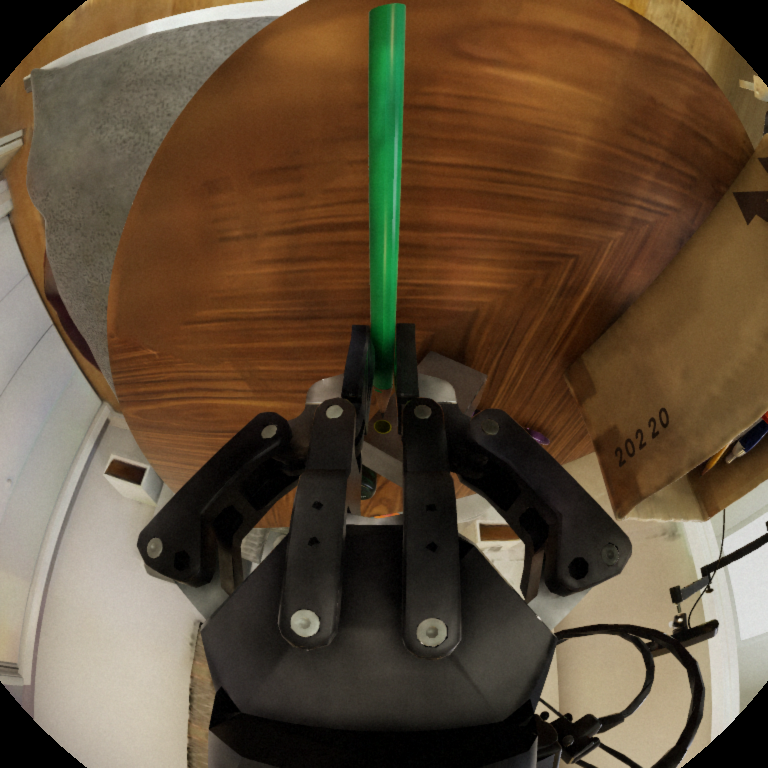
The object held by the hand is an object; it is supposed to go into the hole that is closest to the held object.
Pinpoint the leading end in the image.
[382, 418]
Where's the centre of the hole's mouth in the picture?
[382, 426]
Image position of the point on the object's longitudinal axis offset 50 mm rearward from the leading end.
[383, 335]
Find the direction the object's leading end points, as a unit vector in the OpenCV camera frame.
[-0.01, 0.68, 0.73]
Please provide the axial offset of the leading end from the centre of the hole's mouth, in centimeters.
0.2 cm
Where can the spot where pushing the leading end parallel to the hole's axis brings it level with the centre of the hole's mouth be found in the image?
[382, 420]
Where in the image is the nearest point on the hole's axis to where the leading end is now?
[382, 424]
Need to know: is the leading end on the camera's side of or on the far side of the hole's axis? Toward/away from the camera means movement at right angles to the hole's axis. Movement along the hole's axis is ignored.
Far side
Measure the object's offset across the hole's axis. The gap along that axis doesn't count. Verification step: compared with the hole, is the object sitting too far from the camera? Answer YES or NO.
YES
